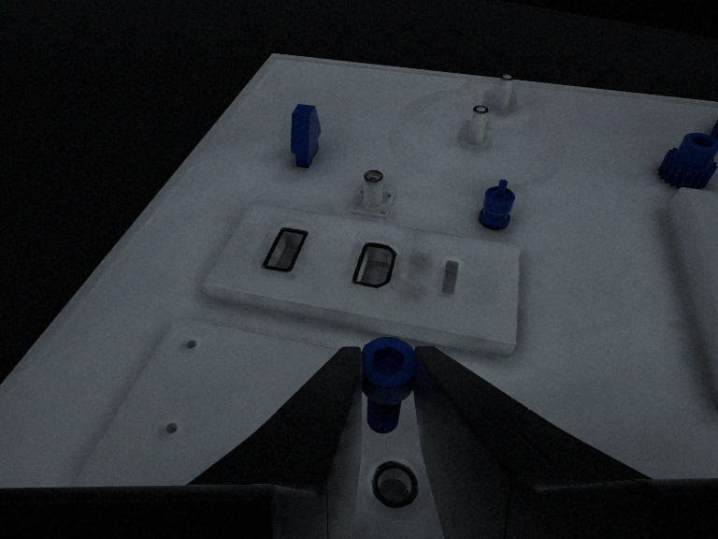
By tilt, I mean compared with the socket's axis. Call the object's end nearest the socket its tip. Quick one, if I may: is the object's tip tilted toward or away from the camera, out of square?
Away
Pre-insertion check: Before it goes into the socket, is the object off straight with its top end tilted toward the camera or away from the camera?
Its top end is tilted 2° toward the camera.
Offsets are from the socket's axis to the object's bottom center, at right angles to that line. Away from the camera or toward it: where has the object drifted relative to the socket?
Away from it
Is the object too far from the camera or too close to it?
Too far from the camera, by 7 mm.
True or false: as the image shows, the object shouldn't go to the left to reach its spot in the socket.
True
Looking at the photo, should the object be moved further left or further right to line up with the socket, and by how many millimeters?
Further right, 5 mm
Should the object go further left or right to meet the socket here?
right
